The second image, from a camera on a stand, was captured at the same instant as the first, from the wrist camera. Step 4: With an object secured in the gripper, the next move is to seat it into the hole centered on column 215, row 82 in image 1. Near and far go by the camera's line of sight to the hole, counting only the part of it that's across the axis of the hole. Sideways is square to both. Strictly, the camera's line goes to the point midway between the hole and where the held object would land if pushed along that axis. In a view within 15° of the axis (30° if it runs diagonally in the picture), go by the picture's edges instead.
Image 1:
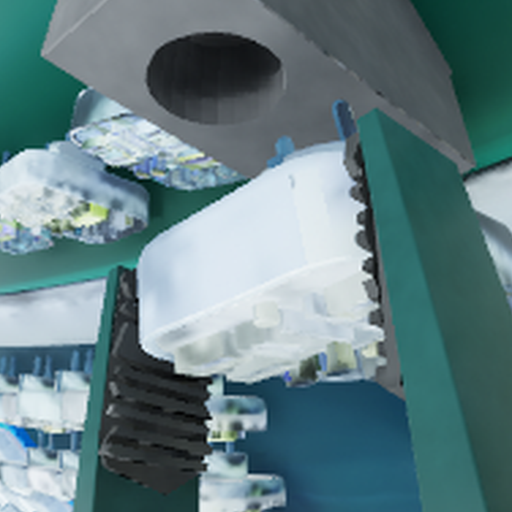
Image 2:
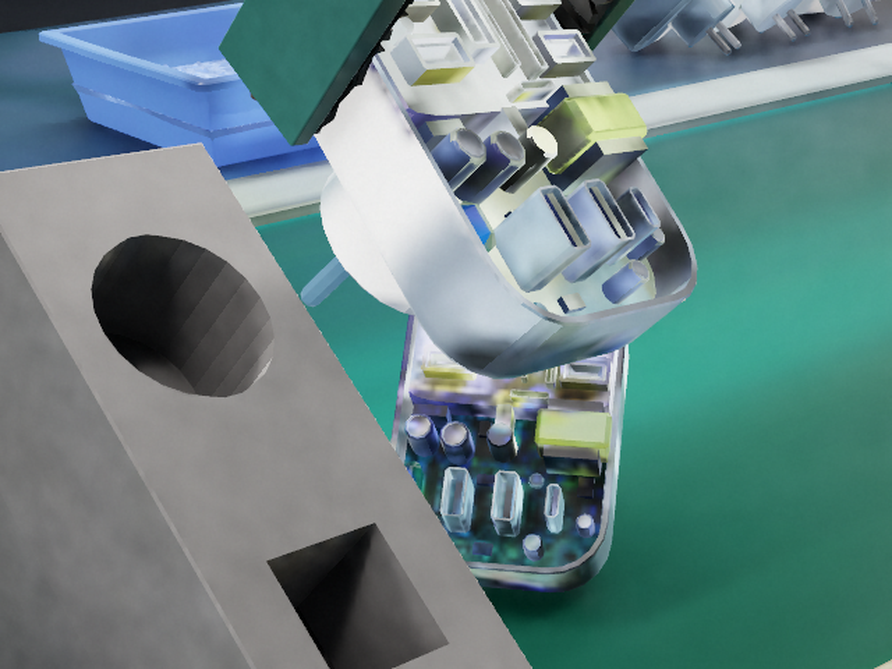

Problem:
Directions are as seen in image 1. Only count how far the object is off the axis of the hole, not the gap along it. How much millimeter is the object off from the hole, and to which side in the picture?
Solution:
25 mm to the right
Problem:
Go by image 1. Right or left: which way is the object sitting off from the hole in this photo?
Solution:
right
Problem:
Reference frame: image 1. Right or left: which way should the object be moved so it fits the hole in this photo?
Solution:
left
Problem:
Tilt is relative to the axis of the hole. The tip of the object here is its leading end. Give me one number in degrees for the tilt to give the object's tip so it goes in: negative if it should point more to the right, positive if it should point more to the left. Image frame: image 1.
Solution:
-6°
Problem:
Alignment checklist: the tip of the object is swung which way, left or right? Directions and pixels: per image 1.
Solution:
left
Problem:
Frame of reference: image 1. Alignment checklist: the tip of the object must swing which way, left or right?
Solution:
right
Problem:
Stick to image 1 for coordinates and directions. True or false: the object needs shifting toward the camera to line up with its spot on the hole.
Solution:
False
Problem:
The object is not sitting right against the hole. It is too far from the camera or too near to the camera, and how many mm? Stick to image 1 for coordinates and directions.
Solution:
Too near to the camera, by 5 mm.
